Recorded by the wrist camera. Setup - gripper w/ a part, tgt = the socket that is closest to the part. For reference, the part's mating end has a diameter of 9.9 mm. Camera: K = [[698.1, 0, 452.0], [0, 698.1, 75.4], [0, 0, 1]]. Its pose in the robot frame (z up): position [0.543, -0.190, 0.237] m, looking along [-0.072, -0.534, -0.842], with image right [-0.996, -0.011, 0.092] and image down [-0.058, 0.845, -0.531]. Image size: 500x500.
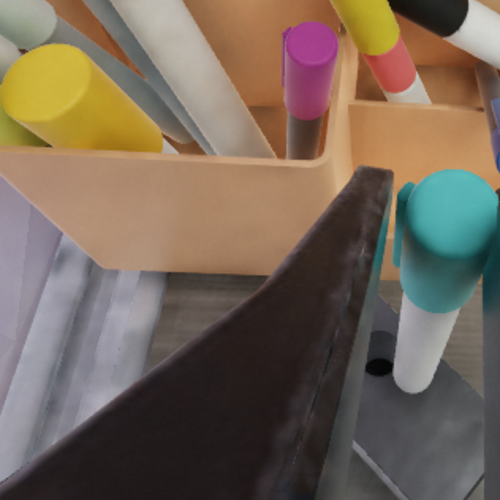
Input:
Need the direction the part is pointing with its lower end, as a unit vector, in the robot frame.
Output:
[0.00, 0.01, -1.00]
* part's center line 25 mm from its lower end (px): (418, 351)
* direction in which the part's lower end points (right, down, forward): [-0.10, 0.54, 0.84]
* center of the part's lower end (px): (413, 372)
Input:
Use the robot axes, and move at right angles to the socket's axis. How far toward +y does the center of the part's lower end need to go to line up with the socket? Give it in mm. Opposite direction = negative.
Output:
-5.3
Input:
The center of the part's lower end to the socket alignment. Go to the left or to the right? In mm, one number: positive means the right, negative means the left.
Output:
-8.6
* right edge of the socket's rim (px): (401, 353)
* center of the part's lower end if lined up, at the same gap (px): (379, 349)
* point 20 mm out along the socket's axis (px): (379, 336)
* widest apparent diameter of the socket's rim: 46 px
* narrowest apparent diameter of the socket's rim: 43 px
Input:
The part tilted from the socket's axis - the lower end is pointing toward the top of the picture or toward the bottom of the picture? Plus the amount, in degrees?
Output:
1 degree down
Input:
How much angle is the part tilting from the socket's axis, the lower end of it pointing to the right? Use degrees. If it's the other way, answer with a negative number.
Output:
0
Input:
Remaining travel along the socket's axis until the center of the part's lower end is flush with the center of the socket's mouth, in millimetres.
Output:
Can't tell exactly when looking along the axis: roughly 0 to 17 mm. A side view would settle it.
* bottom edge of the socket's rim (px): (378, 376)
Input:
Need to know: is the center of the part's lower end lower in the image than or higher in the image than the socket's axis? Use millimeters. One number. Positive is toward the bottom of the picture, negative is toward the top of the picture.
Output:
5.4
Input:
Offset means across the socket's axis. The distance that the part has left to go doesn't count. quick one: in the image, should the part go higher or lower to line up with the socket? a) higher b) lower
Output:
a
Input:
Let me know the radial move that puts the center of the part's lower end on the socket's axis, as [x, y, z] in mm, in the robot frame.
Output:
[8.7, -5.3, 0.0]
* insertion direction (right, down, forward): [-0.09, 0.53, 0.84]
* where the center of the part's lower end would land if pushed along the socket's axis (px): (412, 375)
